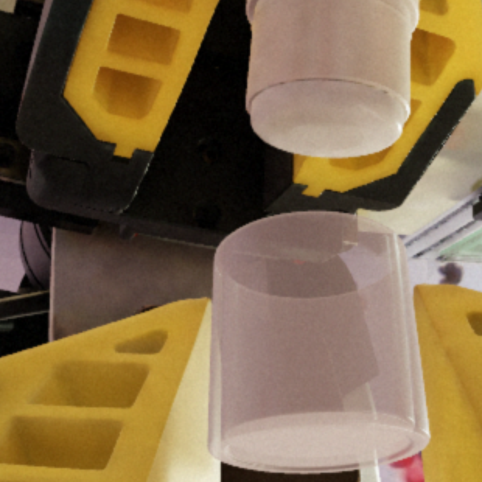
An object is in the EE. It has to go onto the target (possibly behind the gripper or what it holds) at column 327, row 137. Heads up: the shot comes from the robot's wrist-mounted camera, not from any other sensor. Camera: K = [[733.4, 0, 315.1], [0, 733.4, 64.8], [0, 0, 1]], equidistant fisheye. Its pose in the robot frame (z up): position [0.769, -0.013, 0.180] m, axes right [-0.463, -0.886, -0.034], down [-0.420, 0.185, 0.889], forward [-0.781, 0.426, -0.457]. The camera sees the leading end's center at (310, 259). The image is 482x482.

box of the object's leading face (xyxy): [214, 209, 405, 300]
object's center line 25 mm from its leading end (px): (318, 443)
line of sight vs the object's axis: 62 deg
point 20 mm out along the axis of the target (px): (323, 285)

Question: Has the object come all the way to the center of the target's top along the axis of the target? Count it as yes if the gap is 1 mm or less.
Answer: no
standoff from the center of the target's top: 16 mm
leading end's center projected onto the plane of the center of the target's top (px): (314, 148)
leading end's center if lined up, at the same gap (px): (324, 253)

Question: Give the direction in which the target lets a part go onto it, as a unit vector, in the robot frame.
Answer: [0.00, 0.00, -1.00]

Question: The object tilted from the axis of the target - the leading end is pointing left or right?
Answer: left

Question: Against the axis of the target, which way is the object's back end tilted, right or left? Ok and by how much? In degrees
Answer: right, 4 deg

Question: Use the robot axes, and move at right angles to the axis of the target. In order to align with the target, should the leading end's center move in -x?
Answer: no

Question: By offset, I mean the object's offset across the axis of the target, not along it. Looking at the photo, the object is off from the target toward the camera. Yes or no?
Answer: No

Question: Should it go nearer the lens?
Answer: Yes

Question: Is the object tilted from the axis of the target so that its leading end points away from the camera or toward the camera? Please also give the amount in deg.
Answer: away, 16 deg

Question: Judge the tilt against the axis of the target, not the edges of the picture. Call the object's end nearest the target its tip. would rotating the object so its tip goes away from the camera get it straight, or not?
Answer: no
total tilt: 17 deg
